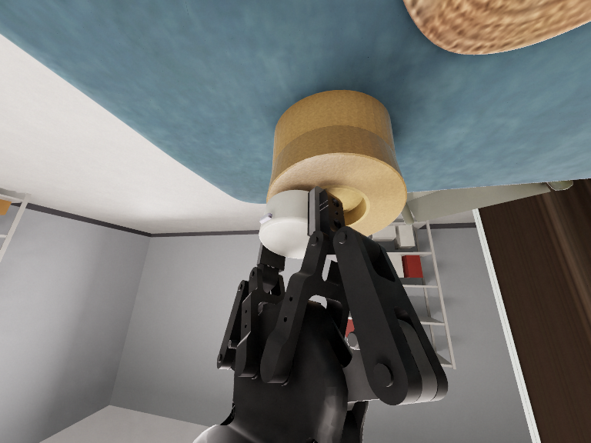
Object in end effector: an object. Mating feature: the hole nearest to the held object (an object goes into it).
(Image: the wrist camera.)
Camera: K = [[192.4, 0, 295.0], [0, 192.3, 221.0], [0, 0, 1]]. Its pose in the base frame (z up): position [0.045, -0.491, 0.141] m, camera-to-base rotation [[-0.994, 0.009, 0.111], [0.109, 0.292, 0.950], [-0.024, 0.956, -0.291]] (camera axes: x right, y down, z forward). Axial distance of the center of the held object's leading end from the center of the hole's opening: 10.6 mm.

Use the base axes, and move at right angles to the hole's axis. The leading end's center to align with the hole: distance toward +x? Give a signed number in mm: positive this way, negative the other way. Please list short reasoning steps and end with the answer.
Move to the right ≈ 28.1 mm, along [-1.00, 0.01, 0.02]
Move away from the viewer ≈ 8.5 mm, along [0.01, 0.95, 0.31]
x: 28.1 × -1.0 + 8.5 × 0.01 = -28.0 mm
Final answer: -28.0
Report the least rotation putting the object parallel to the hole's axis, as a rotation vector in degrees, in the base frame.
[-3, -1, 0]
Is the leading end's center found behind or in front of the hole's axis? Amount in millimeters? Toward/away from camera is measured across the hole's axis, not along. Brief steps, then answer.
Leading end at [298, 214], hole at [332, 210]
Gap along the axis ≈ 10.6 mm
Pushed straight in, it lands at [299, 204]
Its miss has a component of 6.3 px toward the viewer
Scale that way ≈ 0.74 px/mm
Offset = 6.3 / 0.74 = 8.5 mm
Final answer: 8.5 mm in front
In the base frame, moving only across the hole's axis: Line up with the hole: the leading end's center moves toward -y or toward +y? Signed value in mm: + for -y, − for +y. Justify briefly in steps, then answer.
Move to the right ≈ 28.1 mm, along [-1.00, 0.01, 0.02]
Move away from the viewer ≈ 8.5 mm, along [0.01, 0.95, 0.31]
y: 28.1 × 0.01 + 8.5 × 0.95 = 8.4 mm
Final answer: -8.4
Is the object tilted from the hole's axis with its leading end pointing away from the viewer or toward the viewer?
Away
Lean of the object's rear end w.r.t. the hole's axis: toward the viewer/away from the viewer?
Toward
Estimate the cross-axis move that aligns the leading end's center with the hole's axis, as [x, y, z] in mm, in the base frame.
[-27.9, 8.3, 3.1]
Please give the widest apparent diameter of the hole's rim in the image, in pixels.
66
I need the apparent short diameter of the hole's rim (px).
40
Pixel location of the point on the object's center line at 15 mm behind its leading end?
[297, 229]
